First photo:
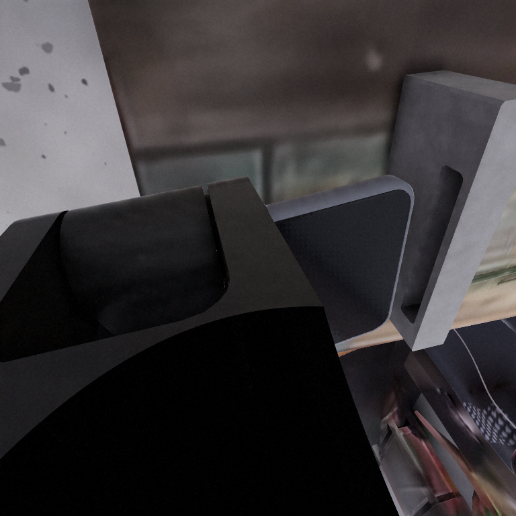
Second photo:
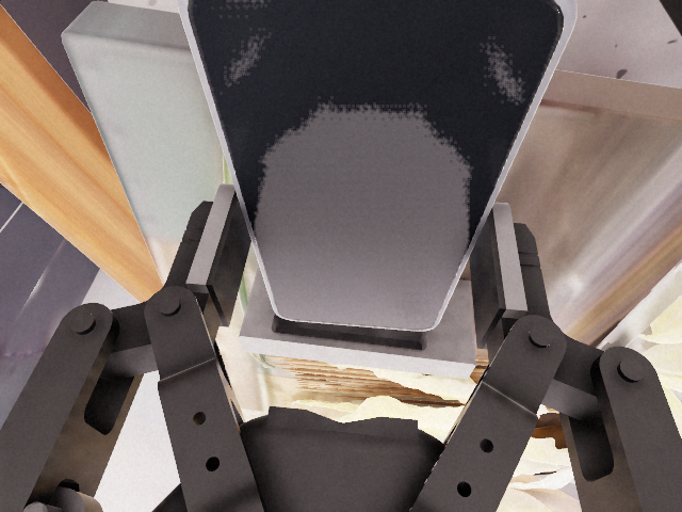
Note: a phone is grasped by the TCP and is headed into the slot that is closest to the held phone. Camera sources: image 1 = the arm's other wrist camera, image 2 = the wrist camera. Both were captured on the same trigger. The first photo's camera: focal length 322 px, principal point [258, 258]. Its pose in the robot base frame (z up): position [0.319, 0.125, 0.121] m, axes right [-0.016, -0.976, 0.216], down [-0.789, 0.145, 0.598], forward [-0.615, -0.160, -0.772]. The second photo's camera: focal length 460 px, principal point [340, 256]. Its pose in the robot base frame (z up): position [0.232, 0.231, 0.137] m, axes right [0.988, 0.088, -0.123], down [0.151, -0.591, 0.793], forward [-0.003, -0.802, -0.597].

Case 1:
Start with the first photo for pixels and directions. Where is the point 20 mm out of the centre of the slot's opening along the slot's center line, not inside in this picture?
[378, 265]
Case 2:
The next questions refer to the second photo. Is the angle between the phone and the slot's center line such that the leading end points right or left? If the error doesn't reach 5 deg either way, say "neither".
neither
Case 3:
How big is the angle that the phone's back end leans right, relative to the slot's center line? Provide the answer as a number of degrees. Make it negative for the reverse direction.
-1
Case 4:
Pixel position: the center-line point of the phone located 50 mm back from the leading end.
[358, 260]
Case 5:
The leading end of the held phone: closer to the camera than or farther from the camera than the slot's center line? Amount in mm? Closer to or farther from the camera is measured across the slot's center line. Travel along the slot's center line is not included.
0 mm
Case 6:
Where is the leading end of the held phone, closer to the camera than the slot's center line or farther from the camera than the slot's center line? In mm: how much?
0 mm
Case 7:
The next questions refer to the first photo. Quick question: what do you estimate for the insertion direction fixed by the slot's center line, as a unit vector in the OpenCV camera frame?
[0.97, -0.19, 0.13]
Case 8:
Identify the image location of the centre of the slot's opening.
[425, 256]
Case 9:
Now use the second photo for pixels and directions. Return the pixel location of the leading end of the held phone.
[354, 318]
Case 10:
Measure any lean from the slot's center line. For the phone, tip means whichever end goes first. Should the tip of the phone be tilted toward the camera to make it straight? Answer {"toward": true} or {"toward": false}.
{"toward": true}
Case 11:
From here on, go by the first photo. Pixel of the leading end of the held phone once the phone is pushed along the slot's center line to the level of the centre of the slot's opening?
[427, 252]
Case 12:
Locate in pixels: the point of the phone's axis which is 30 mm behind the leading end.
[325, 281]
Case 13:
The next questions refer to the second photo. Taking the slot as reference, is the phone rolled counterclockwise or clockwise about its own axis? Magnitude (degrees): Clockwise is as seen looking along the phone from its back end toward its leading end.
Counterclockwise, 1 deg
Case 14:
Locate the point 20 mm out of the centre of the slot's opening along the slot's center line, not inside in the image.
[351, 309]
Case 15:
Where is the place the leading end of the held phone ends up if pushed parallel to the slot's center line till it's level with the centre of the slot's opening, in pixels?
[353, 332]
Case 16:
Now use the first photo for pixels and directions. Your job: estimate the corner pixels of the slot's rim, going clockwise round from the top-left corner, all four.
[442, 163], [465, 175], [413, 326], [400, 309]
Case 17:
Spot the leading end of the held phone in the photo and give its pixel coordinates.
[396, 259]
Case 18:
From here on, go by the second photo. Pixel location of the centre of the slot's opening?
[349, 331]
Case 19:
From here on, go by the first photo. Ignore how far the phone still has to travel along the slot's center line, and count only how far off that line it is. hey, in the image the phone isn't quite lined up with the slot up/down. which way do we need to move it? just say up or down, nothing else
down
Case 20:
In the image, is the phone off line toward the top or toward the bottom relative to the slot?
Toward the top
